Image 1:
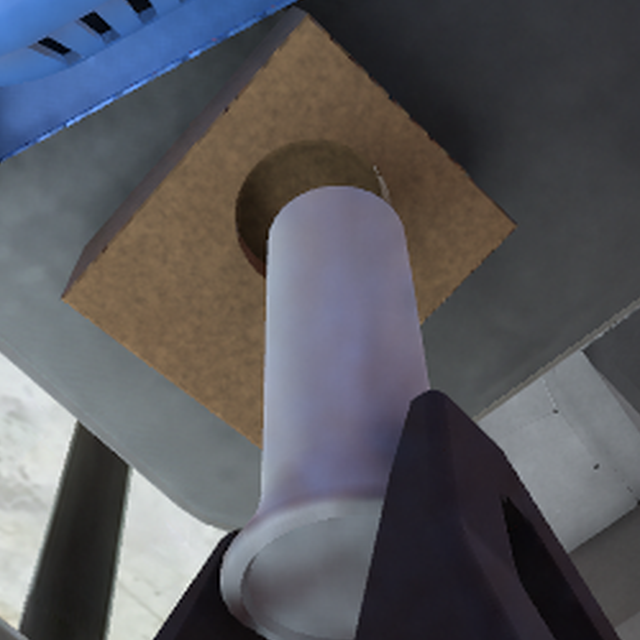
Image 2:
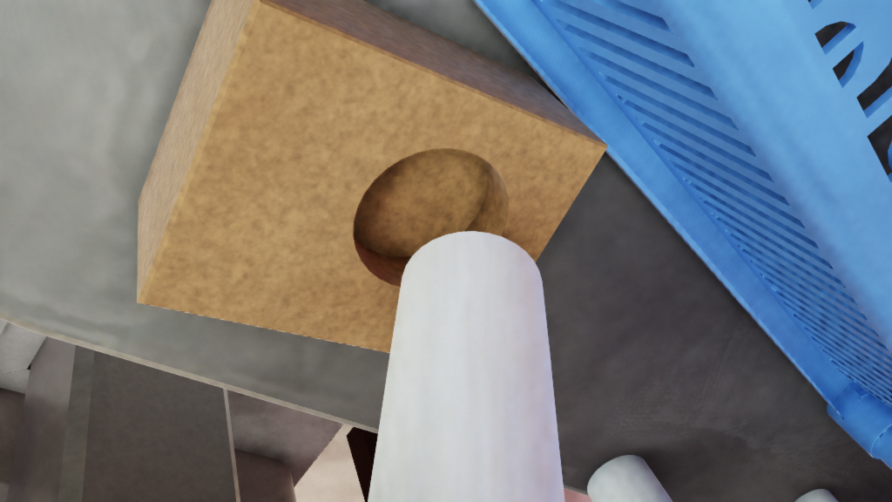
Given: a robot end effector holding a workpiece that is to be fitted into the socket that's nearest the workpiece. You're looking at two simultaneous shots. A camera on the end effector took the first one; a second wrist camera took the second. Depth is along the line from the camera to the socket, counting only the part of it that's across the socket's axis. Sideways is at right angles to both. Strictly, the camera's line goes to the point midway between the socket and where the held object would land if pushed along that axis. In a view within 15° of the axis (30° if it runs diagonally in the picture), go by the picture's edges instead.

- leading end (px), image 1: (336, 242)
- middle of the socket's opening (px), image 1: (314, 219)
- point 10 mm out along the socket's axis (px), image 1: (320, 234)
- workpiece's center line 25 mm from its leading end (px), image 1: (343, 345)
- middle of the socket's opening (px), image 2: (433, 222)
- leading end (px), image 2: (471, 287)
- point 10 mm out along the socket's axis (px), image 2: (451, 253)
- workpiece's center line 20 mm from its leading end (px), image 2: (469, 378)
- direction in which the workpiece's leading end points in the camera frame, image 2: [0.04, -0.58, 0.81]
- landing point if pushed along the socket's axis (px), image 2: (438, 230)
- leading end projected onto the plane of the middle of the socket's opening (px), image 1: (325, 216)

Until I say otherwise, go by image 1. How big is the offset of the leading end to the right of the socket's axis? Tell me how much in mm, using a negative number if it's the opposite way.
2.0

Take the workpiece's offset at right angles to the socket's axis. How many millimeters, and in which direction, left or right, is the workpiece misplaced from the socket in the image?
2.0 mm, right

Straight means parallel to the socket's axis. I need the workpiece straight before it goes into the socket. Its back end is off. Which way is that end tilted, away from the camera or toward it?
Away from the camera.

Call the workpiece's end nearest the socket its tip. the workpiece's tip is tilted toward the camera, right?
yes

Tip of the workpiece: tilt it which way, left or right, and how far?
11.1° to the left

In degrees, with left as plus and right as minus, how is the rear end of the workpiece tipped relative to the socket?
+11.1°
